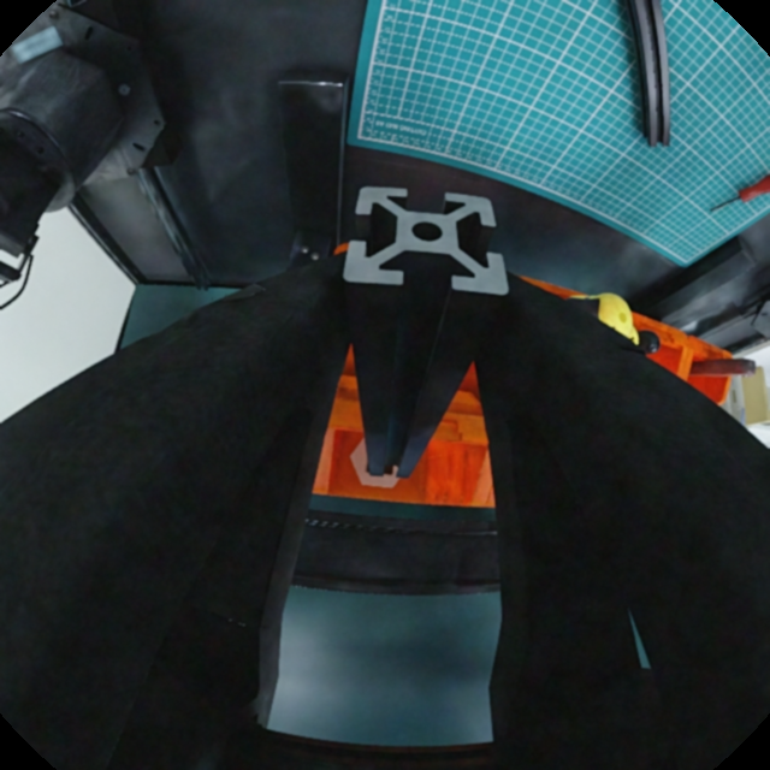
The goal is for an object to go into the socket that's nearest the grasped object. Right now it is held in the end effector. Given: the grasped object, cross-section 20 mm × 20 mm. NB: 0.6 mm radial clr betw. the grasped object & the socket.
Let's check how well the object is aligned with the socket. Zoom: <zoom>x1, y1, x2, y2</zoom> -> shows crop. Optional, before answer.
<zoom>320, 400, 450, 530</zoom>
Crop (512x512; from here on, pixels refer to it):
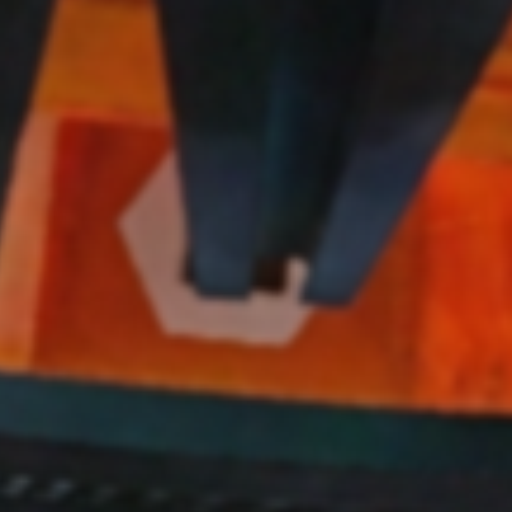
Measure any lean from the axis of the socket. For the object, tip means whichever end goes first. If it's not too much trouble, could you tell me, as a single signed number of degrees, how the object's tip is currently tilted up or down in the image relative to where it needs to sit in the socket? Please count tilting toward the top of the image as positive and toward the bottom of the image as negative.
-9°
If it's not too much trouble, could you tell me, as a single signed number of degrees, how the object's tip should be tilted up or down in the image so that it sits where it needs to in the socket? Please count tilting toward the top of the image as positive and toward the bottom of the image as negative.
+9°
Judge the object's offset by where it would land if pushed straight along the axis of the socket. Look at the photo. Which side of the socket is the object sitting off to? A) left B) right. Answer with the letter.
B
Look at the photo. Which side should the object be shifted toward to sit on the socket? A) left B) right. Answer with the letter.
A
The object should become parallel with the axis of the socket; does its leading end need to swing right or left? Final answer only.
right
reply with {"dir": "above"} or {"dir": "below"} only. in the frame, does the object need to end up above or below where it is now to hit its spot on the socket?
{"dir": "above"}
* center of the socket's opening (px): (236, 235)
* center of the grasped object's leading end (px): (278, 228)
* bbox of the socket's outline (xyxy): [174, 174, 297, 295]
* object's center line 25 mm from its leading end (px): (286, 181)
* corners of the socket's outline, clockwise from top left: (186, 174), (297, 186), (286, 295), (174, 283)
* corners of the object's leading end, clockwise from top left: (205, 147), (360, 158), (353, 309), (193, 299)
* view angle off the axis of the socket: 3 degrees
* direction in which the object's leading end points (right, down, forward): [-0.02, 0.41, 0.91]
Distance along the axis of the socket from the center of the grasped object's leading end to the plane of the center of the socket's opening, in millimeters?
Can't tell exactly when looking along the axis: probably 66 to 93 mm. A side view would help.
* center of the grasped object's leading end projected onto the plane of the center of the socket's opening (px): (282, 250)
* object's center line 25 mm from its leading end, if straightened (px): (276, 216)
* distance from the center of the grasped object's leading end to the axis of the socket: 9.3 mm
